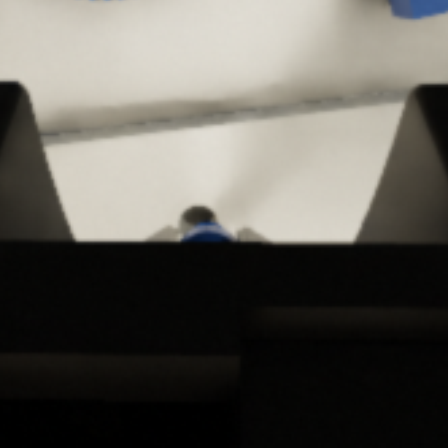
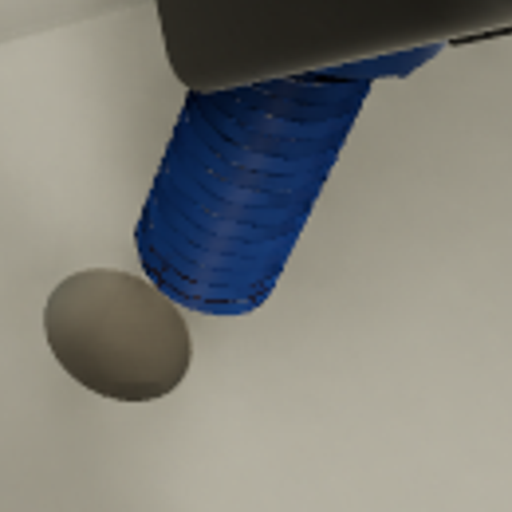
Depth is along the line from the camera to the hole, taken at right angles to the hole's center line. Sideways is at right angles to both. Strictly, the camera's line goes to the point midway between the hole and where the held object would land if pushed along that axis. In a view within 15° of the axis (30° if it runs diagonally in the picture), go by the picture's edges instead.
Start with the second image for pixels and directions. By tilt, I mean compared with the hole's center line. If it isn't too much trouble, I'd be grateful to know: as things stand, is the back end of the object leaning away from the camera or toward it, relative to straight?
Away
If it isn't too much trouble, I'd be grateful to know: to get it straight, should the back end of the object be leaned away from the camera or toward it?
Toward
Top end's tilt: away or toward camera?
away
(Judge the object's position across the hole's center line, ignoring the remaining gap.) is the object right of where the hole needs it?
yes
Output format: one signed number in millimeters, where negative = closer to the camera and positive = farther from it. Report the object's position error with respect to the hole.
1.2
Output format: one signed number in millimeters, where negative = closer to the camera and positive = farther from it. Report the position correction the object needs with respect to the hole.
-1.2
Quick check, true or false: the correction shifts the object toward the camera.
True
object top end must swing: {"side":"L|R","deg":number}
{"side":"R","deg":7.4}
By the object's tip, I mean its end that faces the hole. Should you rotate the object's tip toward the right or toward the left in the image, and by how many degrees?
Toward the left, 7.4°
